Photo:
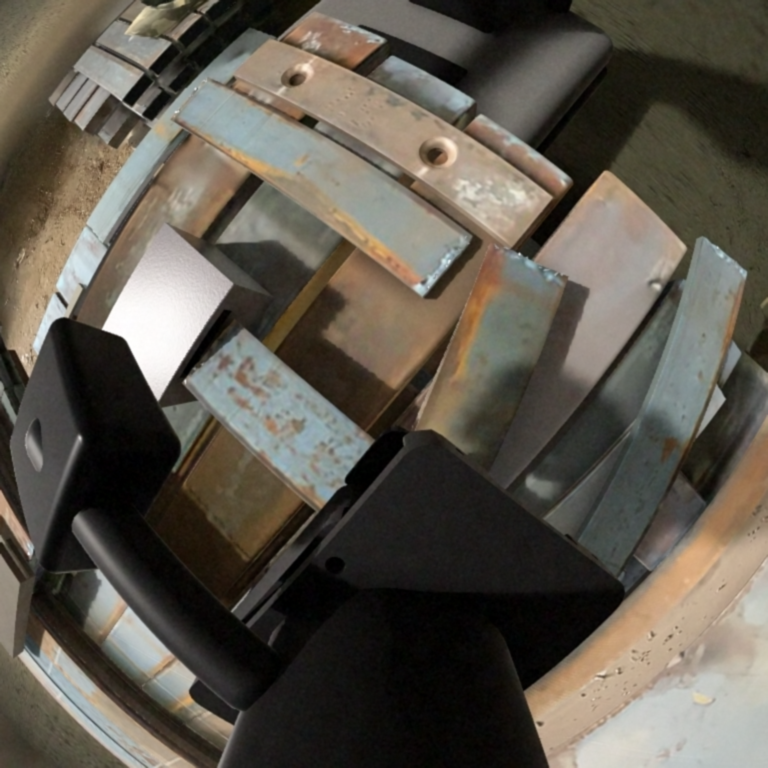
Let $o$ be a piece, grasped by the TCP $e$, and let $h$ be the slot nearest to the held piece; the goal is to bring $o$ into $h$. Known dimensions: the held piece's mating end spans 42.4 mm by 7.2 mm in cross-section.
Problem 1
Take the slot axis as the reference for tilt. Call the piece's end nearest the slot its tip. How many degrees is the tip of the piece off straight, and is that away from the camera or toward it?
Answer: 4°, away from the camera
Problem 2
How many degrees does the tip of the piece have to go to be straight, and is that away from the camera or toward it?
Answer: 4°, toward the camera
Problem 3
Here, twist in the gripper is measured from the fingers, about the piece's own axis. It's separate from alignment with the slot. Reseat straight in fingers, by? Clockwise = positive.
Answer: -11°
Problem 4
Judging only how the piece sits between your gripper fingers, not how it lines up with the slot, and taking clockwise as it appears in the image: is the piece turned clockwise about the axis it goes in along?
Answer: Yes
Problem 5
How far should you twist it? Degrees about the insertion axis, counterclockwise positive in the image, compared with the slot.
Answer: +14
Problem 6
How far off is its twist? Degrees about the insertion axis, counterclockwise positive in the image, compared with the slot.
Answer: -14
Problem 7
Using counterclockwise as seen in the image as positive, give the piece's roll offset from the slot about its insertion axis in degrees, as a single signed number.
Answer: -14
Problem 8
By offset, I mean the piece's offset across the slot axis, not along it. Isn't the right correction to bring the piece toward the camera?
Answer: Yes
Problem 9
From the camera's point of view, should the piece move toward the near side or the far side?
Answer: Toward the near side.
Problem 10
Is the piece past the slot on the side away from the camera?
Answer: Yes
